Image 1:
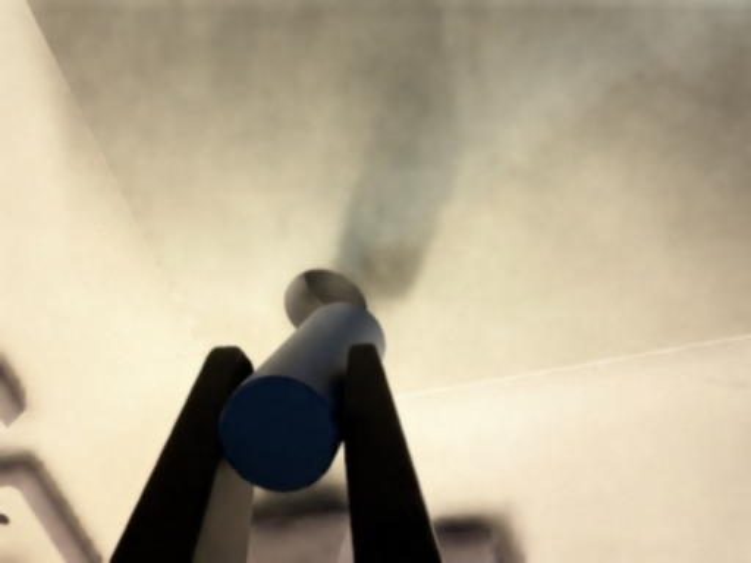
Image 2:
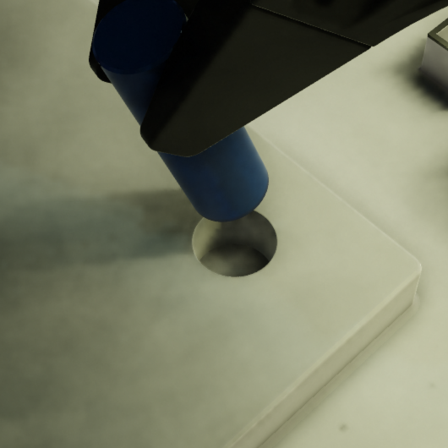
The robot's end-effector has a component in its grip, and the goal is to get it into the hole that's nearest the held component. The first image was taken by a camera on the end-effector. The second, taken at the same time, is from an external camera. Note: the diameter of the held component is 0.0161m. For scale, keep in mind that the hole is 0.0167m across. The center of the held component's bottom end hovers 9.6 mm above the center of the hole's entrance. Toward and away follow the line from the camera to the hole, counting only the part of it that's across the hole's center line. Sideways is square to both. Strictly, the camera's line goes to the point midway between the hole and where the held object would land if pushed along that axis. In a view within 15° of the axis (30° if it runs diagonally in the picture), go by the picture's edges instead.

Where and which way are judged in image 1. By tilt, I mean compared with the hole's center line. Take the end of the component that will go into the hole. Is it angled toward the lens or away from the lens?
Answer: Away from the lens

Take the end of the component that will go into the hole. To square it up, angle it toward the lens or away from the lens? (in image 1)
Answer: Toward the lens

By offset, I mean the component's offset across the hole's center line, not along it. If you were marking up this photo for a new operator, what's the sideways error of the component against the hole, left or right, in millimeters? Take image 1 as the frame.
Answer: Right, 6 mm

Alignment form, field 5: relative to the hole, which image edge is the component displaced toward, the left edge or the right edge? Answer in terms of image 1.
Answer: Right edge
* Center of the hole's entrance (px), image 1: x=325, y=307
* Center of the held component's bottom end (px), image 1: x=343, y=343
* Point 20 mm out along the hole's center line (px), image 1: x=295, y=362
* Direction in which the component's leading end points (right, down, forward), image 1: [0.14, -0.17, 0.97]
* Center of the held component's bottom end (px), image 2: x=230, y=187
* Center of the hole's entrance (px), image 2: x=234, y=240
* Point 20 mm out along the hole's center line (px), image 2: x=235, y=180
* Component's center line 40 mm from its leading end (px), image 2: x=158, y=65
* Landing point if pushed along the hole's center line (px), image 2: x=229, y=215
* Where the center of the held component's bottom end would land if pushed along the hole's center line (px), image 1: x=355, y=318
